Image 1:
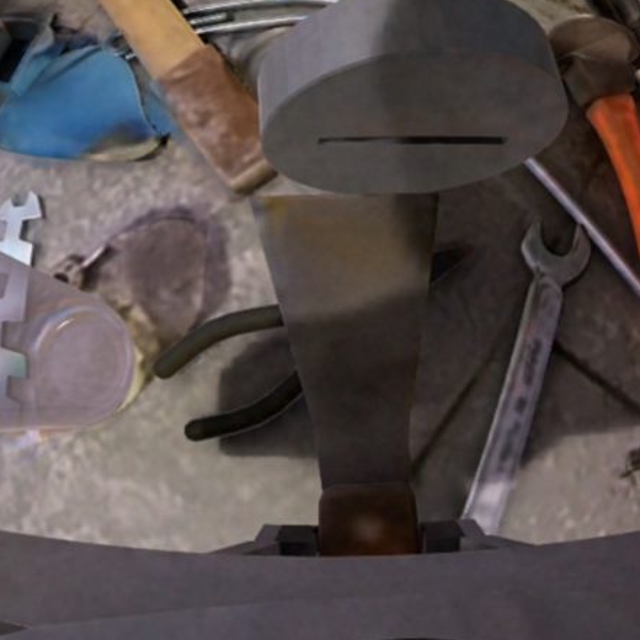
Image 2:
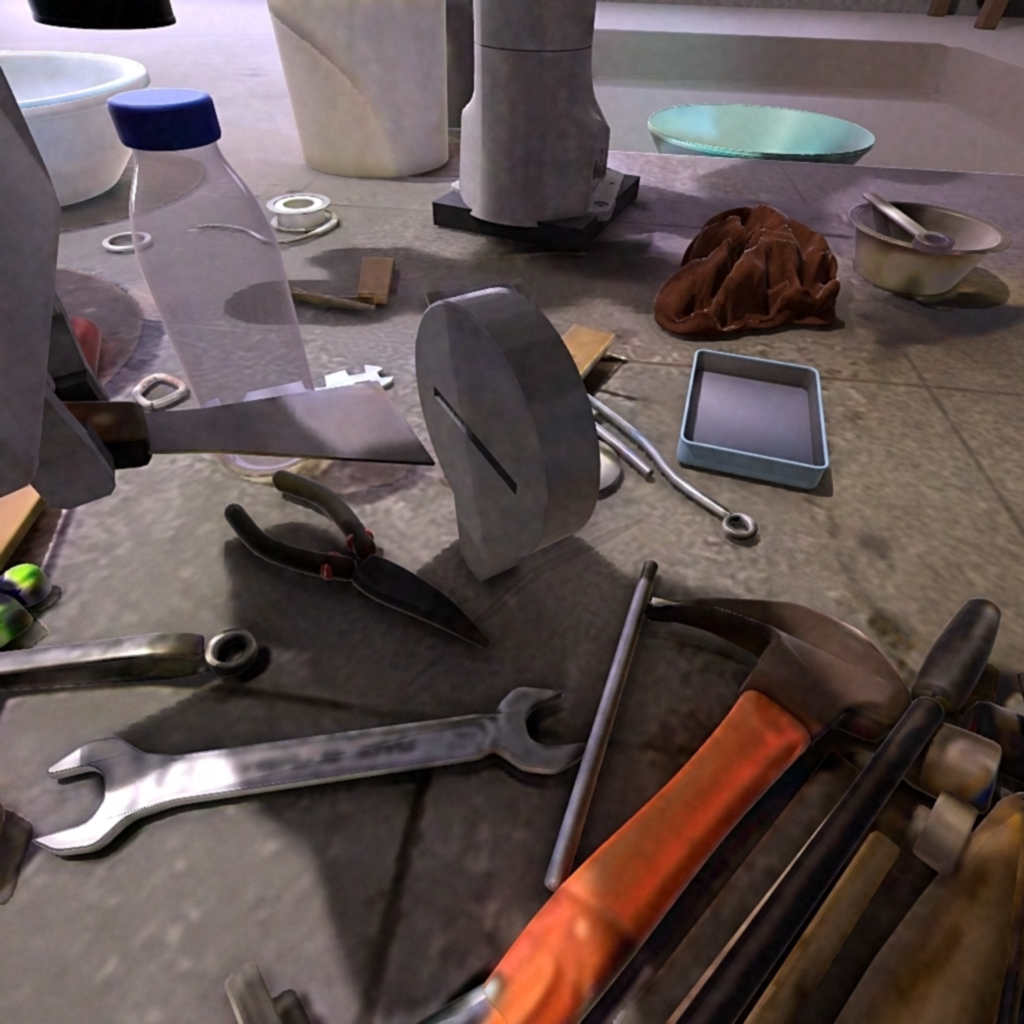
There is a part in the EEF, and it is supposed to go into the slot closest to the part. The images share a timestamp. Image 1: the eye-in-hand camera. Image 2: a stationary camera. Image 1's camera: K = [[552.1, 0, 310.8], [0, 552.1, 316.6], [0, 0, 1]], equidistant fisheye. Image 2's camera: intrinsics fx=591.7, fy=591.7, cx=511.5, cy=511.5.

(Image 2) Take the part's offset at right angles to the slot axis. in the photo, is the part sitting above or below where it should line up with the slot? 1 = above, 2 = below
1
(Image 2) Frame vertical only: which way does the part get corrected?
Toward the bottom
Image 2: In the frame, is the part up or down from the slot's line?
It's up from the line in the frame.
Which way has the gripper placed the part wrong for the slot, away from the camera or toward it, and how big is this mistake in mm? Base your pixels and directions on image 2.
Away from the camera, 21 mm.
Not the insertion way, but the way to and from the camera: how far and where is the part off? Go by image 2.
21 mm too far from the camera
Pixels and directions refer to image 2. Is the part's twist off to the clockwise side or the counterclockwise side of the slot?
counterclockwise
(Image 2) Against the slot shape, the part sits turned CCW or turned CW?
CCW
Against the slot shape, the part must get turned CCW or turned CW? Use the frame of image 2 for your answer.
CW
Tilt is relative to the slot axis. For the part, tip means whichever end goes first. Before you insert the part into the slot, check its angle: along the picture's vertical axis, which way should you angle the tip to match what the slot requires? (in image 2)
Up
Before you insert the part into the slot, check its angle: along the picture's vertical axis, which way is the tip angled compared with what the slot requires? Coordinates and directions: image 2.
Down
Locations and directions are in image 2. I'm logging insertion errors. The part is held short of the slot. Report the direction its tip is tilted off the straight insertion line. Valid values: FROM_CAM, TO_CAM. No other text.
FROM_CAM
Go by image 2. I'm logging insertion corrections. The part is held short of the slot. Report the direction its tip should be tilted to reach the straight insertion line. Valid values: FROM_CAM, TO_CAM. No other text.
TO_CAM
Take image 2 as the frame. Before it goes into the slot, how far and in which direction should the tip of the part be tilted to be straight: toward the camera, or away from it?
8° toward the camera
